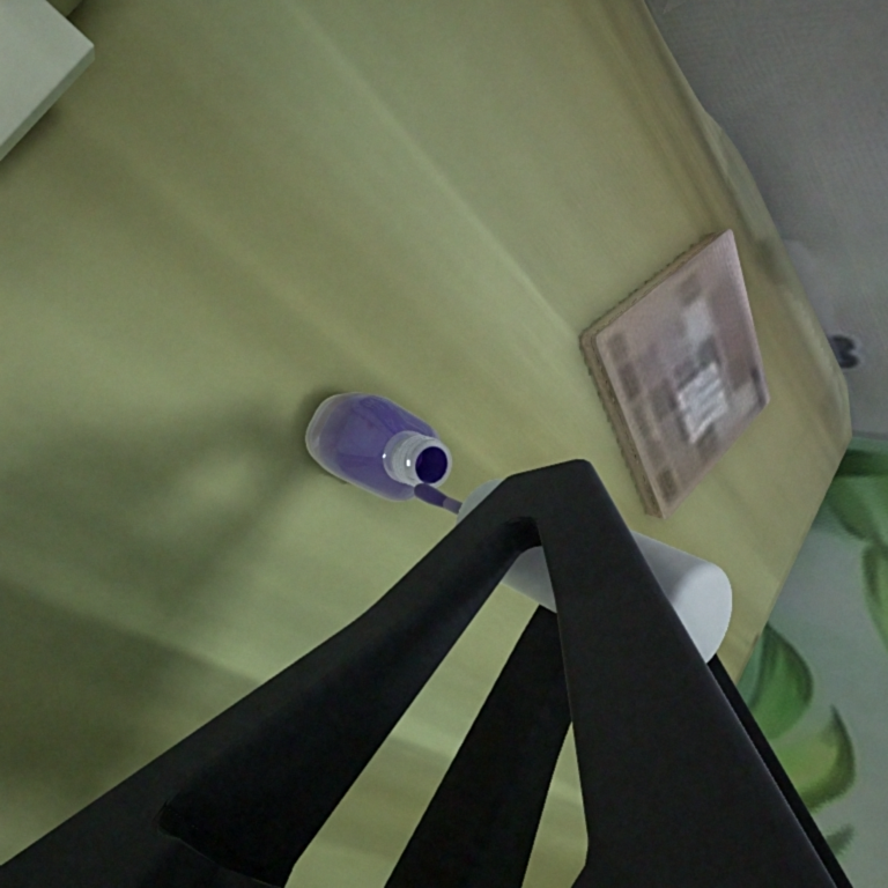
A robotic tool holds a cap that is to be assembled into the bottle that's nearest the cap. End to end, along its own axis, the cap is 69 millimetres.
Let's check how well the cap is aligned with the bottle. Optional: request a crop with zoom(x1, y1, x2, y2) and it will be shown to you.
zoom(330, 400, 480, 550)
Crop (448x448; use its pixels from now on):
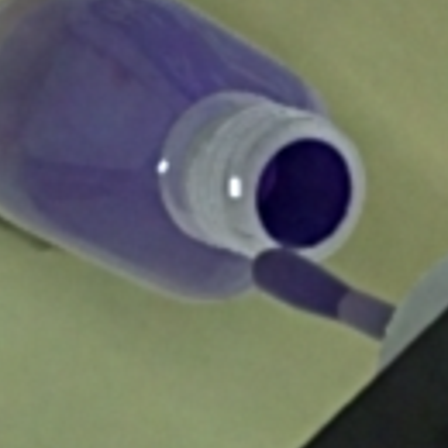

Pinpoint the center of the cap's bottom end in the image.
[266, 267]

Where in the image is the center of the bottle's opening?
[305, 193]

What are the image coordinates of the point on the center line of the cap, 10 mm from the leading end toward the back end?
[336, 300]

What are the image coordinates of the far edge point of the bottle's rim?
[348, 211]

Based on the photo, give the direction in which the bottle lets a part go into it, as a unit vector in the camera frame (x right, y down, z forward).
[-0.53, -0.14, 0.83]

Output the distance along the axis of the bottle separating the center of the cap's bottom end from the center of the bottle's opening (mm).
6.0

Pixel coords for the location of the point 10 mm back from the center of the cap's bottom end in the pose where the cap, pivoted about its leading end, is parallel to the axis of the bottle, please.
[336, 297]

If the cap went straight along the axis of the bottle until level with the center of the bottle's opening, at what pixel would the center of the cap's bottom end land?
[228, 251]

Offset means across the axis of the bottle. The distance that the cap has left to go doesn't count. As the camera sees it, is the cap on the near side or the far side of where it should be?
the near side
